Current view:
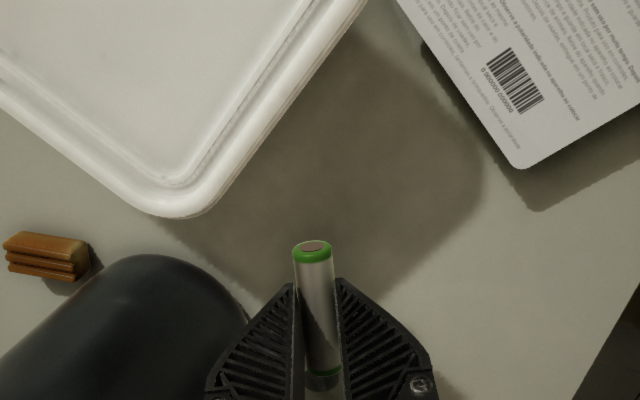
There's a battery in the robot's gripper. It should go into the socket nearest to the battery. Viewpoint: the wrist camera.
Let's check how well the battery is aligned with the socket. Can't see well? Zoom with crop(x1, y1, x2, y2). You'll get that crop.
crop(190, 200, 390, 400)
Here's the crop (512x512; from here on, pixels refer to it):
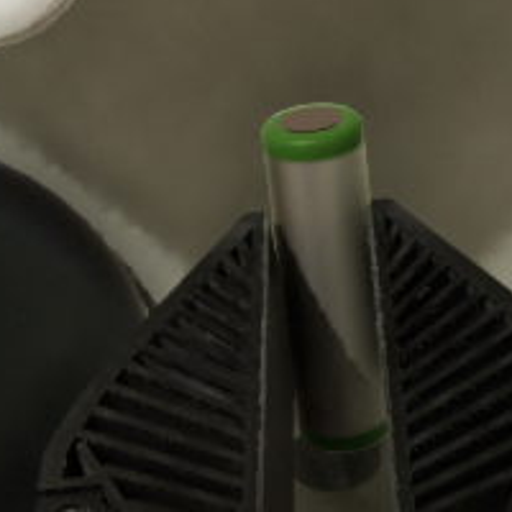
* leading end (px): [347, 432]
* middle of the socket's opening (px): [335, 455]
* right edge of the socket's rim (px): [382, 450]
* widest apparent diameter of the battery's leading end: 89 px
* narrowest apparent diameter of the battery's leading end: 54 px
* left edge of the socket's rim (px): [287, 461]
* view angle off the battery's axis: 55 degrees
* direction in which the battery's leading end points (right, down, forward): [0.10, 0.95, 0.28]
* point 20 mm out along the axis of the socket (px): [324, 350]
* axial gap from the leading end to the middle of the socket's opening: 7 mm
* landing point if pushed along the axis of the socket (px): [350, 471]
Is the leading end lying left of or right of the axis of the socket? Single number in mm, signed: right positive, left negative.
2
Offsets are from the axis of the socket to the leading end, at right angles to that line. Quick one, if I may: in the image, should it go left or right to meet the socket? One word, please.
left
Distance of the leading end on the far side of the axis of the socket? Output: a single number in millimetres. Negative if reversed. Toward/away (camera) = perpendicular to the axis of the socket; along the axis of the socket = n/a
-4
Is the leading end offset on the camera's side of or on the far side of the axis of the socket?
camera's side
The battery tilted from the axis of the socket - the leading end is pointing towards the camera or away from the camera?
towards
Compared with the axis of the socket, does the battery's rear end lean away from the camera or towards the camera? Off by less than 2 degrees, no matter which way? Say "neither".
away
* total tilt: 7 degrees
